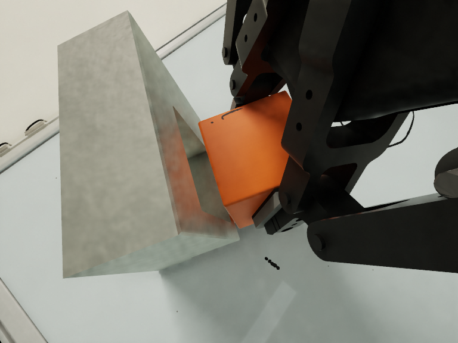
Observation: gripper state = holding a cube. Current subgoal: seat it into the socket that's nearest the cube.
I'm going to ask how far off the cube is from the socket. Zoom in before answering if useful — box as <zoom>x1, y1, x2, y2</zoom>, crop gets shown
<zoom>120, 50, 330, 260</zoom>
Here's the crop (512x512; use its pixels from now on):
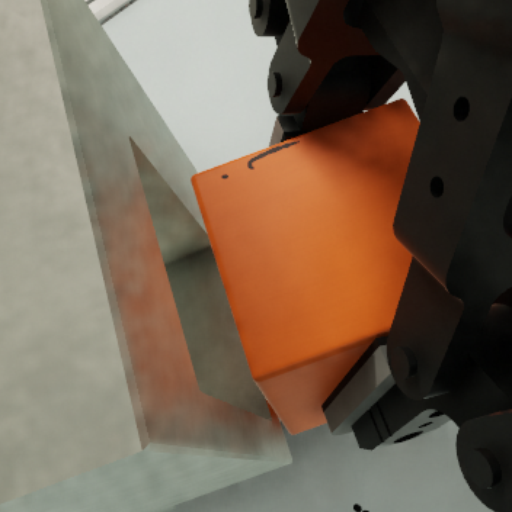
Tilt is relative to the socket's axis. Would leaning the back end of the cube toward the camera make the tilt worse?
No
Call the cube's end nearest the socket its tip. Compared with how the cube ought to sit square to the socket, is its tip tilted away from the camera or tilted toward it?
Toward it
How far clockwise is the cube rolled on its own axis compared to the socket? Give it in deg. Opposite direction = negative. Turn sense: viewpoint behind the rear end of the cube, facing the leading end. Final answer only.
5.9
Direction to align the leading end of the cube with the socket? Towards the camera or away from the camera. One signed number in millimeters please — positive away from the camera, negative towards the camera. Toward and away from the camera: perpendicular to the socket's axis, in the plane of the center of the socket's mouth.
-14
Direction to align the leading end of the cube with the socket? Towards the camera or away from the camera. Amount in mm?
Towards, 14 mm
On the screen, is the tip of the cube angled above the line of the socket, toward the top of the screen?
Yes
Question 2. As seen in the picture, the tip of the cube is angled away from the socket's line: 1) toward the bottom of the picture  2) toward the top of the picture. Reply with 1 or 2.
2
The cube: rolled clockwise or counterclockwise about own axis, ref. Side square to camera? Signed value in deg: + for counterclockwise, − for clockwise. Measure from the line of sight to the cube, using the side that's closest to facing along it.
-26.3
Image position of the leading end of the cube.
[243, 316]
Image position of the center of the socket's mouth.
[209, 295]
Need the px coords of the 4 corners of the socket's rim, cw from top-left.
[127, 133], [214, 243], [272, 421], [199, 391]
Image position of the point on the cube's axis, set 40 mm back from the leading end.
[402, 259]
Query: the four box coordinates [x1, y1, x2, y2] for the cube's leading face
[187, 174, 290, 437]
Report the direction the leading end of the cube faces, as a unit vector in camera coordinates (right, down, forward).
[-0.94, 0.34, 0.02]
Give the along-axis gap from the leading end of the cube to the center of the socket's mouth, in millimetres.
3 mm
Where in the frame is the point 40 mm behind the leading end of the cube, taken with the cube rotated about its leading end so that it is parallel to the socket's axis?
[403, 253]
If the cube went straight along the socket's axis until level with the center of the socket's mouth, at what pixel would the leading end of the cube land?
[232, 321]
